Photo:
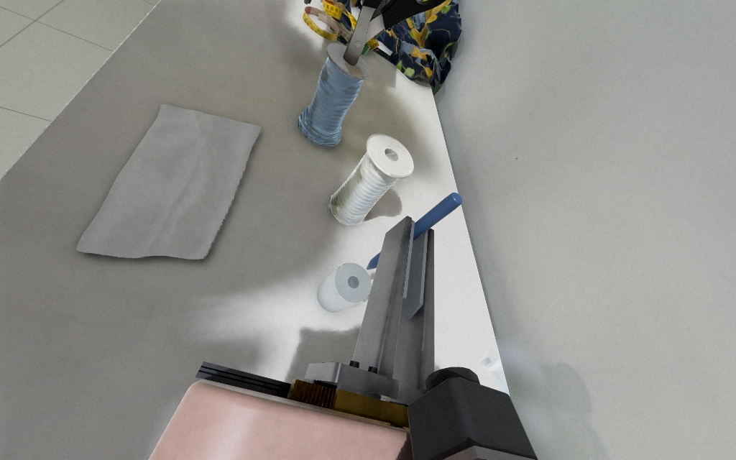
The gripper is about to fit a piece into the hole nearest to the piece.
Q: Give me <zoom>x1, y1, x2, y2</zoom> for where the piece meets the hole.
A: <zoom>310, 230, 410, 330</zoom>
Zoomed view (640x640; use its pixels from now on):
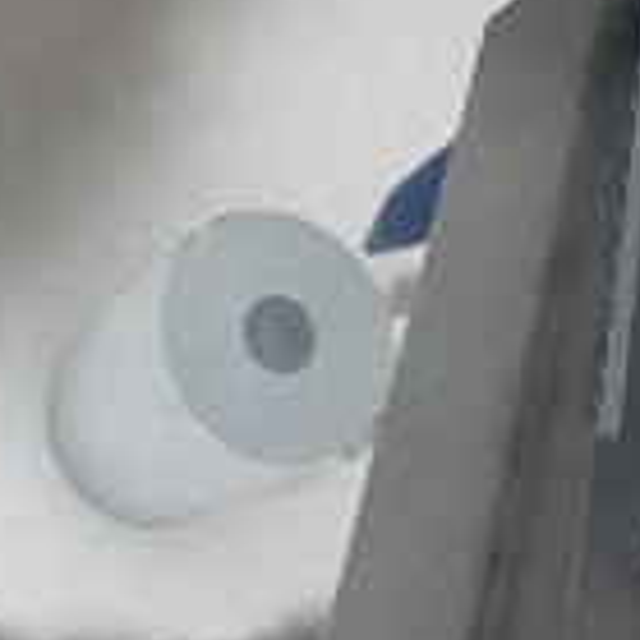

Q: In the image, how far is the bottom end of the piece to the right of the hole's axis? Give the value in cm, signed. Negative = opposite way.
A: -0.19

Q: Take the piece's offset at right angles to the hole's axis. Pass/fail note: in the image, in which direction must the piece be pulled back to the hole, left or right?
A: Right

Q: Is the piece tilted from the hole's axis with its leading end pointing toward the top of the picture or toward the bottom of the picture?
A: Down

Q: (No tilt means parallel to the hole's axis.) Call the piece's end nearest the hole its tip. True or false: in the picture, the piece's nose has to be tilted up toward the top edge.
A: True

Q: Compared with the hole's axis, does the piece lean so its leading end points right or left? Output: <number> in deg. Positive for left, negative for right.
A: 0

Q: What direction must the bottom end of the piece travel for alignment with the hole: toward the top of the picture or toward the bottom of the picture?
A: Down

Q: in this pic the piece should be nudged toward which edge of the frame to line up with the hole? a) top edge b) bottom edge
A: b

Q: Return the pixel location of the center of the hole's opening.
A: (280, 334)

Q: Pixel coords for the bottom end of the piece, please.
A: (364, 252)

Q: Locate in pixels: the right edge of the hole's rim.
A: (316, 340)

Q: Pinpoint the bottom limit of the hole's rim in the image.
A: (279, 374)

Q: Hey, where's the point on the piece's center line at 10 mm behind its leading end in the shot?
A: (403, 222)

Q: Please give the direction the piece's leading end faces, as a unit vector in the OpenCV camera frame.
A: [-0.48, 0.49, 0.73]

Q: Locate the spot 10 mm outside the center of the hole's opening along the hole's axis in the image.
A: (311, 314)

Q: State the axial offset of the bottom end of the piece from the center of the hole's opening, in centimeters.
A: 2.87

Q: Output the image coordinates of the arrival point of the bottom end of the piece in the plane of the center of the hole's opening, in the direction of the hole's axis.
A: (268, 315)

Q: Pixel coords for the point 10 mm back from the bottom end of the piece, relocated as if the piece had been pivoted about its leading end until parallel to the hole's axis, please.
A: (402, 227)
